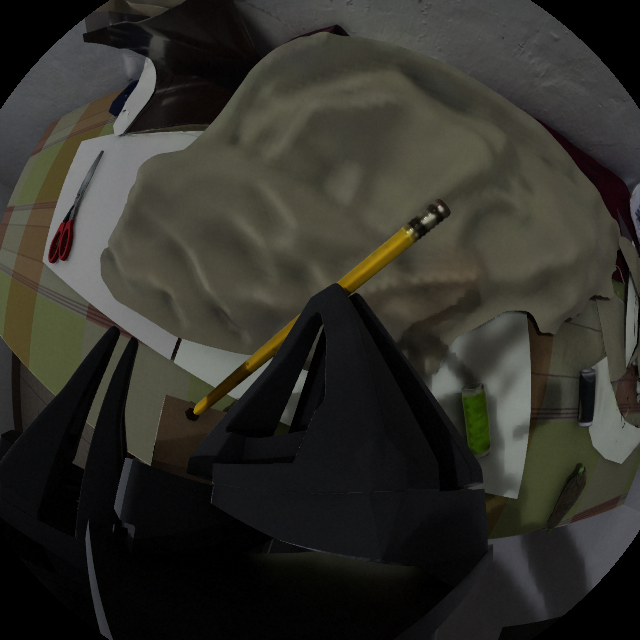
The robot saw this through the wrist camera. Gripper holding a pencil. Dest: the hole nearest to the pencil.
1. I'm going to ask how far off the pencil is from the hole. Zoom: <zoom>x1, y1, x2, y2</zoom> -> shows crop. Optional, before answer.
<zoom>140, 350, 240, 450</zoom>
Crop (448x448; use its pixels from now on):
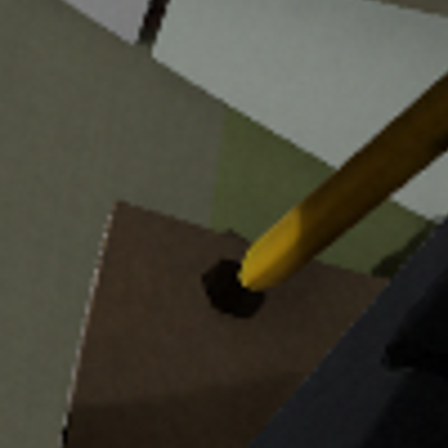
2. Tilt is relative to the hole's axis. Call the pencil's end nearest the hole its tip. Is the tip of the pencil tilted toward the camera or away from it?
away
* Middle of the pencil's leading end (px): [248, 280]
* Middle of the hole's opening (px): [235, 288]
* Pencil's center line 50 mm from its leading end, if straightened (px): [347, 64]
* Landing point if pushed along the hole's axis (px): [238, 303]
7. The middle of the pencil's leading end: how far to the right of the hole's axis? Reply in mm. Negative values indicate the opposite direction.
+1
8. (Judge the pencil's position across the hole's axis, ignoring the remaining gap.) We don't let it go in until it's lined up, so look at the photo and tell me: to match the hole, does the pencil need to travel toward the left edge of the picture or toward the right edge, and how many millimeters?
Toward the left edge, 1 mm
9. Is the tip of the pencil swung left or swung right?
It's swung left.
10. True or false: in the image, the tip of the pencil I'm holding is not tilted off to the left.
False
